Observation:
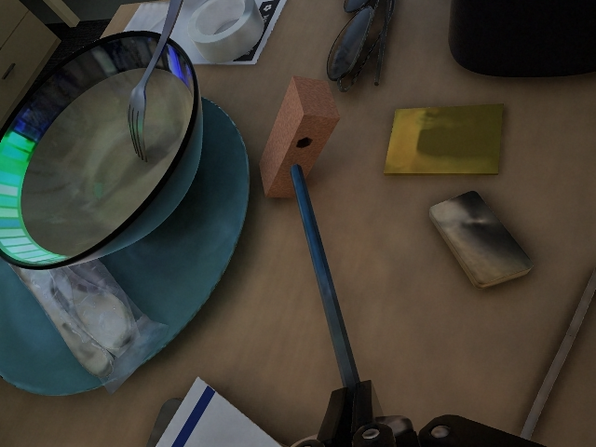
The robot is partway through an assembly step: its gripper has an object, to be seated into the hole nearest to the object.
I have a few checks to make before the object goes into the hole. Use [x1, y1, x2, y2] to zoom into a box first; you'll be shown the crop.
[240, 110, 340, 210]
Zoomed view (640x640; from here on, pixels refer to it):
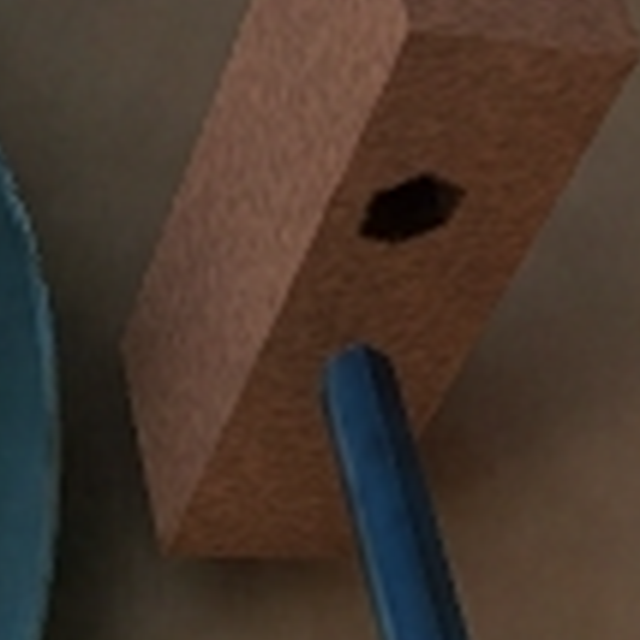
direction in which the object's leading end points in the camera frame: [-0.19, -0.82, 0.55]
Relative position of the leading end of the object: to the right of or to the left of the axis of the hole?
left
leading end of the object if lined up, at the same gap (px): (431, 284)
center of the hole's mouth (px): (410, 209)
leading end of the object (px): (352, 366)
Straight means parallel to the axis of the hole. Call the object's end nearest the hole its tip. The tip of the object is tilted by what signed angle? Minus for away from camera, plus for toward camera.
-5°
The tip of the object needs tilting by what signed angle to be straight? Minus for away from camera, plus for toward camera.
+5°
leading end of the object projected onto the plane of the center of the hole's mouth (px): (333, 293)
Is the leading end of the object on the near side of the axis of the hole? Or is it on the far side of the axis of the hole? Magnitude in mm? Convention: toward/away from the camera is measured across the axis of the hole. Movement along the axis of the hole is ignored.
9.0 mm to the far side
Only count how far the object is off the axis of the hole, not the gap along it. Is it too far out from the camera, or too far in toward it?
Too far out from the camera, 9.0 mm.
